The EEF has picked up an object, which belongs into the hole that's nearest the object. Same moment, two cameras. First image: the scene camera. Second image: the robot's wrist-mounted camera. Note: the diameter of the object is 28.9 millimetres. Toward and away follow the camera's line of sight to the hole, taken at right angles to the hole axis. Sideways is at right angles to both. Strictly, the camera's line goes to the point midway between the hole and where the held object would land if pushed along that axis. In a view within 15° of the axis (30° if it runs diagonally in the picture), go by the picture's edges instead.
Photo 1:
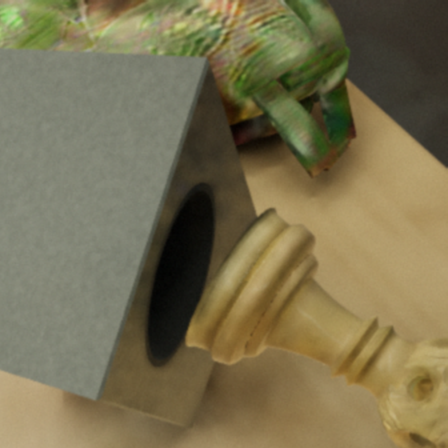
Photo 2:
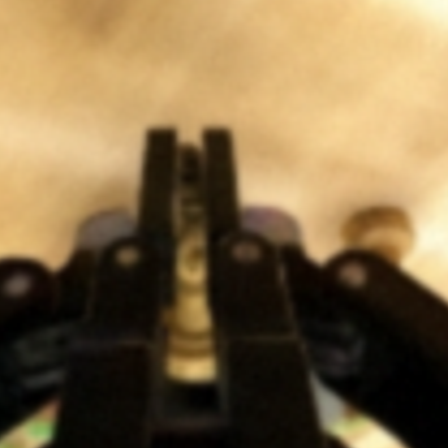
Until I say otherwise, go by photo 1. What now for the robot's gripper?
Swing the object's tail end 17° toward the top of the picture, pivoting on its leading end. Move the object 1.5 mm toward the bottom of the picture. Then guide it straight in.
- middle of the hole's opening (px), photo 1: [182, 279]
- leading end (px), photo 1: [230, 280]
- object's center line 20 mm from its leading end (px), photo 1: [327, 334]
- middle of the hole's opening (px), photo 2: [211, 353]
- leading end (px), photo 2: [198, 341]
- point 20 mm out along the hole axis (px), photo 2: [195, 320]
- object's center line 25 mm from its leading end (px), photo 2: [195, 278]
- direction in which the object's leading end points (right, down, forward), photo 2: [-0.01, 0.84, 0.54]
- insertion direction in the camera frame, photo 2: [0.18, 0.70, 0.69]
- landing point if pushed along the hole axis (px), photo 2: [204, 355]
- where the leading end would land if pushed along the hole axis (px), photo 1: [186, 271]
